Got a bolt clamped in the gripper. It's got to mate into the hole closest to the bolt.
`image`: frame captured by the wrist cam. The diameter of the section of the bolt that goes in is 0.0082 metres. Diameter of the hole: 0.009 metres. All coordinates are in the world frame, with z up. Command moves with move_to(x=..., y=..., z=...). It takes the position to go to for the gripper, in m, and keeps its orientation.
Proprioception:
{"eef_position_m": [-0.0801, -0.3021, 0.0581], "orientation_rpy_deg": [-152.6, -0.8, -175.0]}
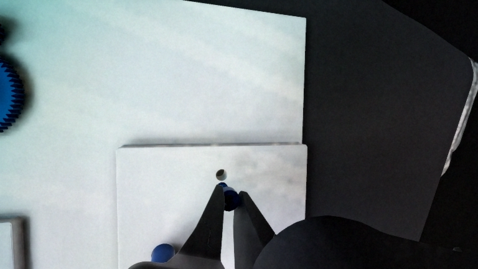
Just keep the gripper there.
move_to(x=-0.0801, y=-0.3021, z=0.0581)
